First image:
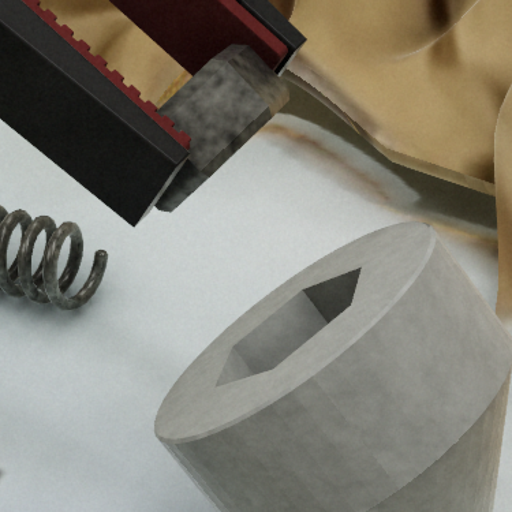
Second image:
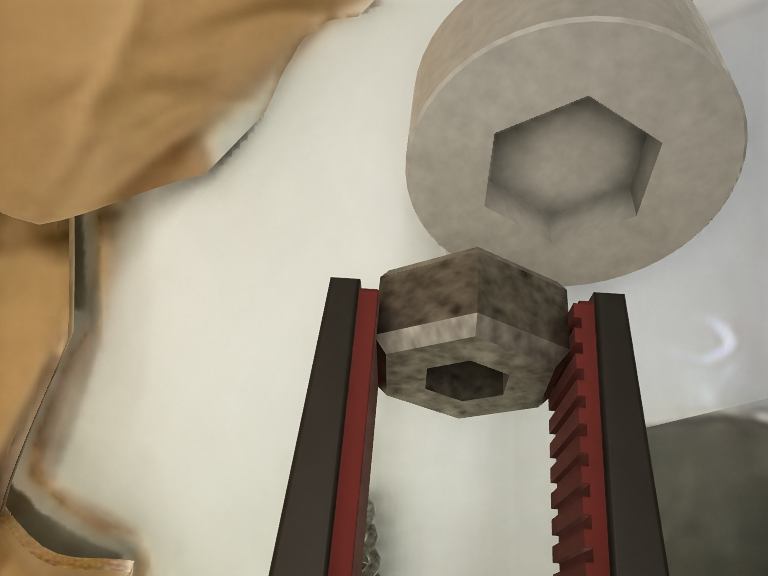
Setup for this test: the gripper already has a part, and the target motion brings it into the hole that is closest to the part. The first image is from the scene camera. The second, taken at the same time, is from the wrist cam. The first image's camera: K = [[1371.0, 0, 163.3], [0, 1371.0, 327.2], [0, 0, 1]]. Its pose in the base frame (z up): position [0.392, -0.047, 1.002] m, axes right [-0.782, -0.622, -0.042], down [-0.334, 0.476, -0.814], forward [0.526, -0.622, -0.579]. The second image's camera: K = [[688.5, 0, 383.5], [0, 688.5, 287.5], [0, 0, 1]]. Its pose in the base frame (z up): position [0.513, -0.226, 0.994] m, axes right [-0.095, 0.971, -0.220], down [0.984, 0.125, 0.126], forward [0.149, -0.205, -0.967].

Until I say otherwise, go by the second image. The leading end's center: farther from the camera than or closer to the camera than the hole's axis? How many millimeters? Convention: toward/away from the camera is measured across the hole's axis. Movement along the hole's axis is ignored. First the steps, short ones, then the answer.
The second image: leading end at (468, 301), hole at (568, 176)
The first image: leading end at (230, 155), hole at (288, 327)
Let g be the gap along the axis, d the offset away from the second image's camera, and s the offset to the right in the second image
s ≈ -19.5 mm
In the second image it looks 18.5 mm out along the axis: 0.62 g + 0.78 d + 0.09 s = 18.5
In the first image it looks 33.1 mm out along the axis: 0.97 g + 0.17 d - 0.19 s = 33.1
Solving: g = 29.9 mm, d = 2.2 mm
=> farther, 2.2 mm

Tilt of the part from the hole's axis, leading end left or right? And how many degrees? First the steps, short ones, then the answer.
Leading end at (468, 301)
10 mm back along its center line: (466, 352)
If it were straight, that would be at (467, 346)
The difference has a component of 1.6 px left
At about 6.04 px/mm, that's 1.6 / 6.04 = 0.3 mm
Its back end leans asin(0.3 / 10) = 2° that way, so its leading end points right
=> right, 2°

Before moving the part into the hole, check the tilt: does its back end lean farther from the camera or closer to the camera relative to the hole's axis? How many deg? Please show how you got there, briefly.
If it were straight, the part would be seen about 48° from end-on
It's seen about 57° from end-on
Its back end leans 57 - 48 = 9° farther from the camera, so its leading end points closer to the camera
=> farther, 9°

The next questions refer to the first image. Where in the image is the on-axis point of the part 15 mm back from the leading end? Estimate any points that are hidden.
(177, 99)

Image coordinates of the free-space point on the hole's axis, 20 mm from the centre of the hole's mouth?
(224, 243)

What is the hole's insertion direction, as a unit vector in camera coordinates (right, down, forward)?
[0.61, 0.77, 0.20]

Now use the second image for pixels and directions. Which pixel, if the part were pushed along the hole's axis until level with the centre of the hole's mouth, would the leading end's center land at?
(469, 193)

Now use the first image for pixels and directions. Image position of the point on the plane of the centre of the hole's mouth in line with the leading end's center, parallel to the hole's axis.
(321, 276)

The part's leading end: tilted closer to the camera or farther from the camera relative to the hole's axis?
closer

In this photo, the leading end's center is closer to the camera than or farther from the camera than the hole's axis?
farther
